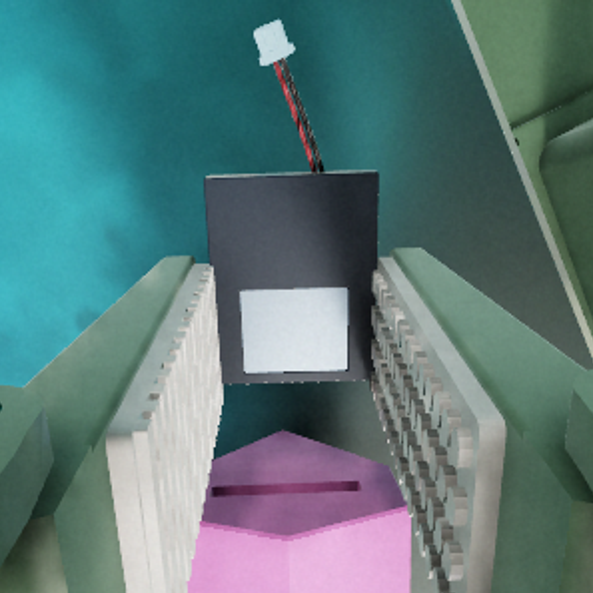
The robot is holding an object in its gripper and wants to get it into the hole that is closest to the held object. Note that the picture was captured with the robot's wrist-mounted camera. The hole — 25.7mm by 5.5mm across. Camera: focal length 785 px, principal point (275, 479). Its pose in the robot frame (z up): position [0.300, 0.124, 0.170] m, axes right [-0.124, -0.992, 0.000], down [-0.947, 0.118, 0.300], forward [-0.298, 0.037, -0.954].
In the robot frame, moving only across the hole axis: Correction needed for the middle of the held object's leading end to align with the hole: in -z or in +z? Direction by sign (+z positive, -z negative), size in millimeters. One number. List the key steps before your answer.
Move right ≈ -2.4 mm, along [-0.08, -1.00, 0.01]
Move away from the camera ≈ 3.3 mm, along [0.00, -0.01, -1.00]
z: -2.4 × 0.01 + 3.3 × -1.0 = -3.3 mm
Final answer: -3.3
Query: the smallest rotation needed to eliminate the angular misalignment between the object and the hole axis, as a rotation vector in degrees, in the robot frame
[1, 9, 0]
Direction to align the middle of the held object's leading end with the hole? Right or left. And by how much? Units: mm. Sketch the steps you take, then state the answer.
Leading end at (296, 377), hole at (285, 488)
Gap along the axis ≈ 19.6 mm
Pushed straight in, it lands at (299, 494)
Its miss has a component of 14.0 px right
Scale that way ≈ 5.92 px/mm
Offset = 14.0 / 5.92 = 2.4 mm
Final answer: 2.4 mm left
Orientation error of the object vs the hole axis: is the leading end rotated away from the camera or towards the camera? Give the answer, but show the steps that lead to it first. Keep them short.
If it were straight, the object would be seen about 80° from end-on
It's seen about 71° from end-on
Its back end leans 80 - 71 = 9° towards the camera, so its leading end points away from the camera
Final answer: Away
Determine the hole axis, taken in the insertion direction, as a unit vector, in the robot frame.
[-1.00, 0.08, 0.00]
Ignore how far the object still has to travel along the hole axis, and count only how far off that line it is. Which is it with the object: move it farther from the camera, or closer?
Move it farther from the camera, 3.3 mm.
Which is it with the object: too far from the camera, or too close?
Too close to the camera, 3.3 mm.
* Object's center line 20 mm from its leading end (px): (292, 249)
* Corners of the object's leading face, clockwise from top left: (220, 375), (372, 371), (374, 380), (217, 384)
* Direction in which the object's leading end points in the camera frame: [0.04, 0.90, 0.44]
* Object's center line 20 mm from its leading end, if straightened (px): (291, 247)
